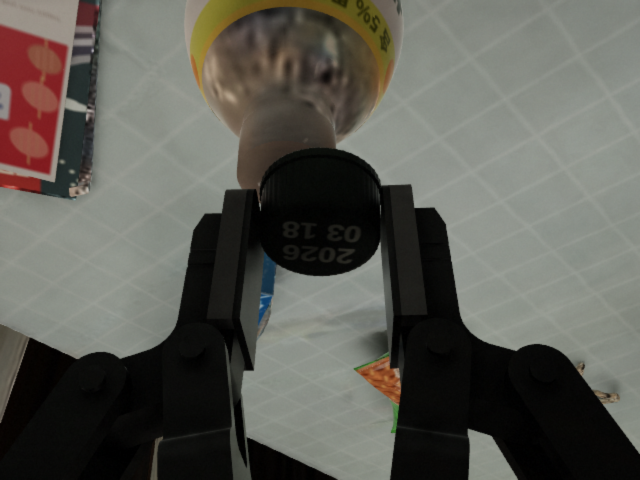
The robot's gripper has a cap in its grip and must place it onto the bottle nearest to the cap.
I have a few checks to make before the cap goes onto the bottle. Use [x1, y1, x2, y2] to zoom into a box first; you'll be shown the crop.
[210, 80, 520, 390]
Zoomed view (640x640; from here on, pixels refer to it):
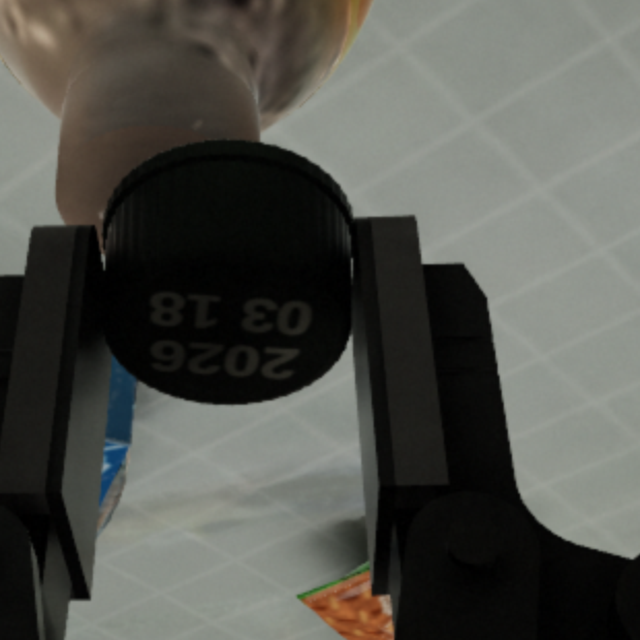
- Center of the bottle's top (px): (156, 200)
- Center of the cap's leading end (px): (228, 229)
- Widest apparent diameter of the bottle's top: 203 px
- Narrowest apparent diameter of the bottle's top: 142 px
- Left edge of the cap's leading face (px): (102, 225)
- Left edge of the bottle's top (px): (53, 196)
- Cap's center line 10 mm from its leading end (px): (227, 292)
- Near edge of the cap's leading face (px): (234, 137)
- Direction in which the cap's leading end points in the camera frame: [0.01, -0.78, 0.63]
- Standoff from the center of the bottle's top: 3.9 mm
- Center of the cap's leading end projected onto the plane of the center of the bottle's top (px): (229, 206)
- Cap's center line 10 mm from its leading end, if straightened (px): (228, 292)
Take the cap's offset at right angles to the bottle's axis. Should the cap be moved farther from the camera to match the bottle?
No
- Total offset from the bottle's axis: 9.0 mm
